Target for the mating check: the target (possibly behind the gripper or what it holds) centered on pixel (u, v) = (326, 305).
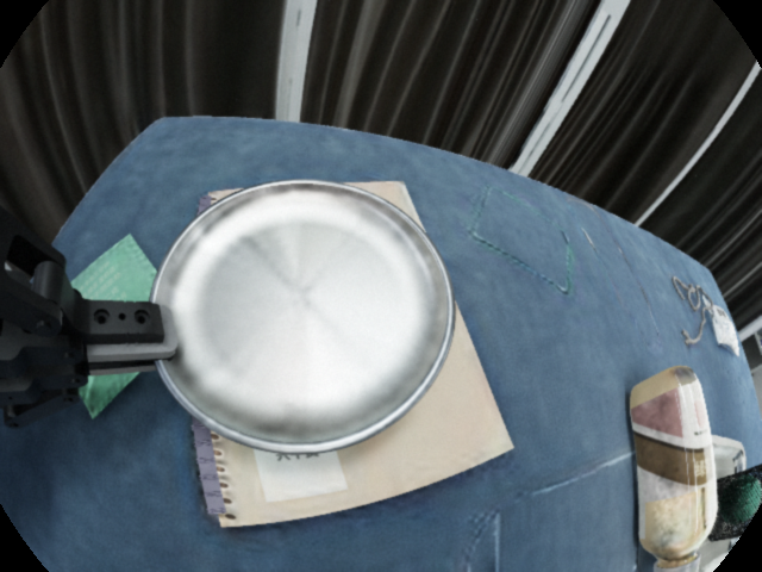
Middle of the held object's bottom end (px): (301, 296)
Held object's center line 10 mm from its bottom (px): (300, 283)
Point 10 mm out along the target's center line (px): (328, 295)
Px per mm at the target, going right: 1.9
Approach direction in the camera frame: [-0.23, 0.54, 0.81]
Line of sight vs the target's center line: 29°
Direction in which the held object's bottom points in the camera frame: [-0.17, 0.55, 0.82]
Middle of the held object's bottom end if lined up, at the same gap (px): (329, 285)
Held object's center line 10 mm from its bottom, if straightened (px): (302, 284)
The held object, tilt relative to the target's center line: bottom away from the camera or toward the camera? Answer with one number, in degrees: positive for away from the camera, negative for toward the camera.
-1
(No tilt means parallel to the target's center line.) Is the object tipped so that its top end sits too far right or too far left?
left
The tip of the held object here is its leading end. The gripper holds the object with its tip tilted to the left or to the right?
The tip is tilted to the right.
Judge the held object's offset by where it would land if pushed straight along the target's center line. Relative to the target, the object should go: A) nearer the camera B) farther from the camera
B
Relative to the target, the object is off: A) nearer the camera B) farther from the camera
A
